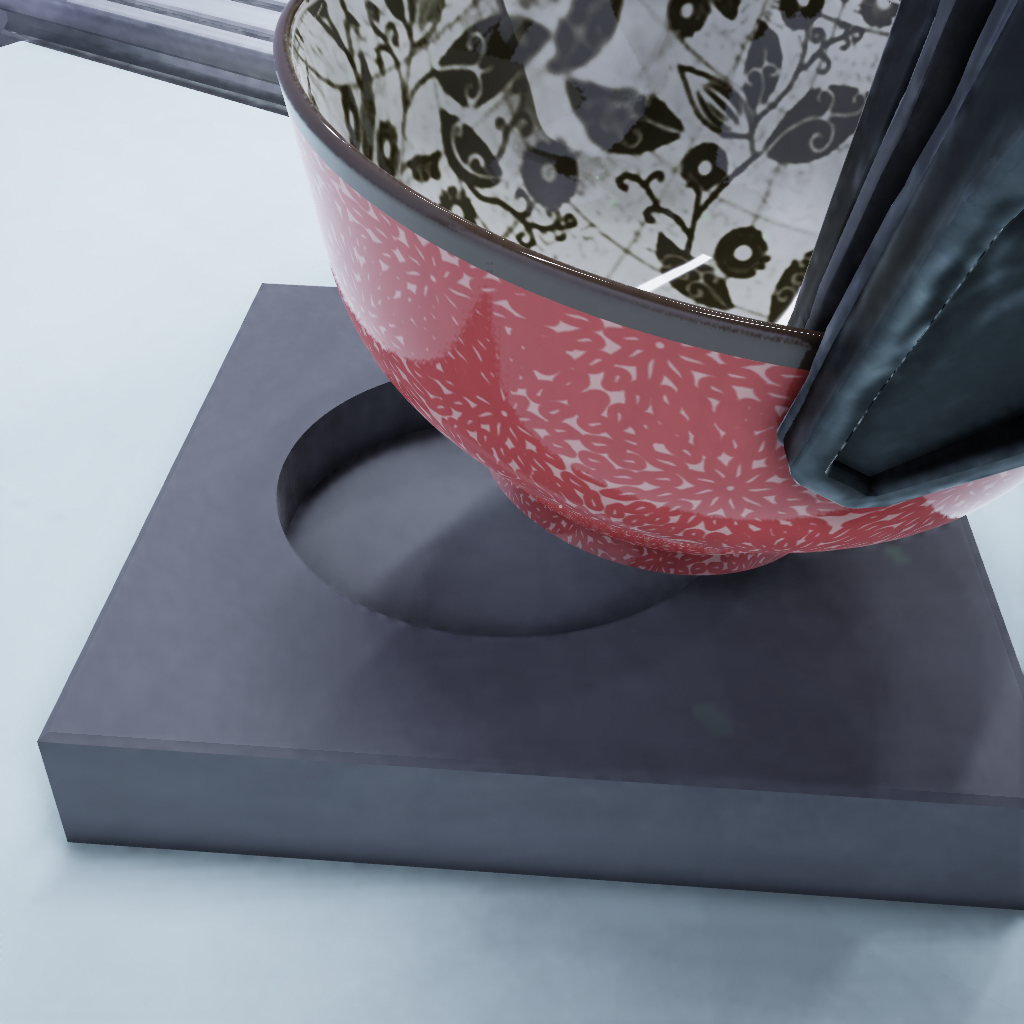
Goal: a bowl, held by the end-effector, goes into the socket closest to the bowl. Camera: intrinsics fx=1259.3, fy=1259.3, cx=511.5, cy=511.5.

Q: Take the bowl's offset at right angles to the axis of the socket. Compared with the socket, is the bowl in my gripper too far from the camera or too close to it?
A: It's too close to the camera.

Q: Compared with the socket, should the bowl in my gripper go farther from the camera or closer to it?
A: It should go farther from the camera.
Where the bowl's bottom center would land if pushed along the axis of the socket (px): (645, 514)

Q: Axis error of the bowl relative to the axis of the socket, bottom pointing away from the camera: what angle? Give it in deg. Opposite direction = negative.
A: 1.7

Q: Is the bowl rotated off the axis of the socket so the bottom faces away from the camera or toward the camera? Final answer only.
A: Away
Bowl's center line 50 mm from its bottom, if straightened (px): (685, 140)
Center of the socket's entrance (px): (505, 481)
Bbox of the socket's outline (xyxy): [276, 365, 731, 636]
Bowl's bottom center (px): (651, 459)

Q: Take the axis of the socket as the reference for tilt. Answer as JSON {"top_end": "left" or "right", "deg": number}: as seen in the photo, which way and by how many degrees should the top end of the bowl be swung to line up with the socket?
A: {"top_end": "left", "deg": 7.7}

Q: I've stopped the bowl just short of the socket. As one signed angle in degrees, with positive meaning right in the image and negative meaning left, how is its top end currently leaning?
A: 7.7°
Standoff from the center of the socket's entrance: 11 mm
